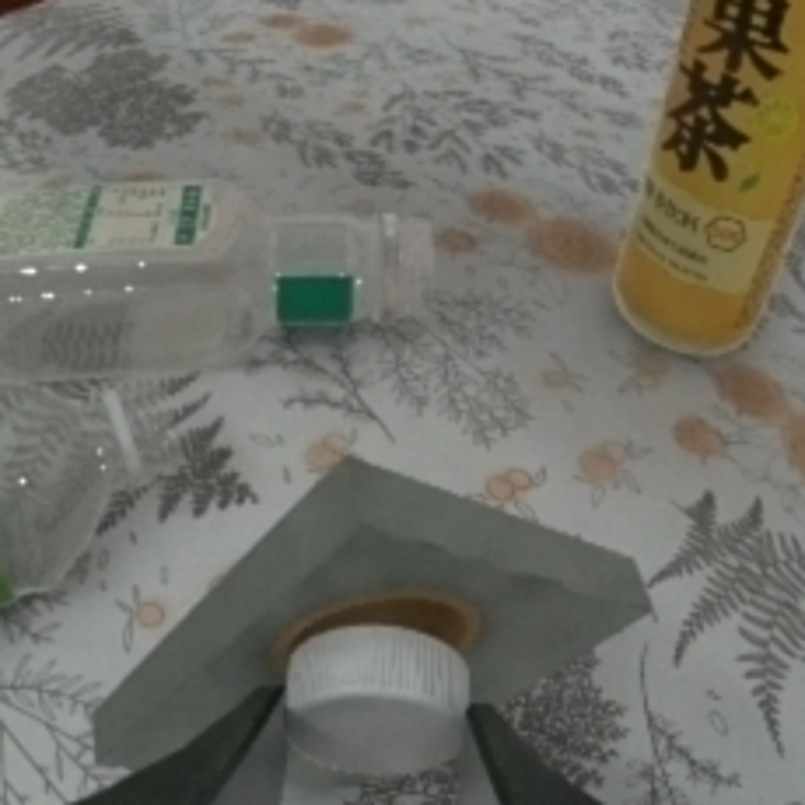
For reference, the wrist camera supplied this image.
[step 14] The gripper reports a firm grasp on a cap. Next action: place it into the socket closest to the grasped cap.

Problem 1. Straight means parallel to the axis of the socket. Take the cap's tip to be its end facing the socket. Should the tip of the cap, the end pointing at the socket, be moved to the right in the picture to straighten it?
No
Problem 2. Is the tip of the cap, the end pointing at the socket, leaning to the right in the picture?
Yes
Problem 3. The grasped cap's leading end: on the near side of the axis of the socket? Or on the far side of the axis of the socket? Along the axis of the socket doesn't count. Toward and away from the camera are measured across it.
Far side
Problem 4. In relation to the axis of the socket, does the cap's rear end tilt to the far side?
No
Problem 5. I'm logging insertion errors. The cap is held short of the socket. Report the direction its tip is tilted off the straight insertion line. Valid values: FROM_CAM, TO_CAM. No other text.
FROM_CAM
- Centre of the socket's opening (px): [377, 645]
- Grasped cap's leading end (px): [378, 675]
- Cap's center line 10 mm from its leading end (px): [375, 724]
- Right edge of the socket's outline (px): [467, 627]
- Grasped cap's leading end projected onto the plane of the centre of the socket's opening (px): [374, 653]
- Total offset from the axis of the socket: 3.2 mm
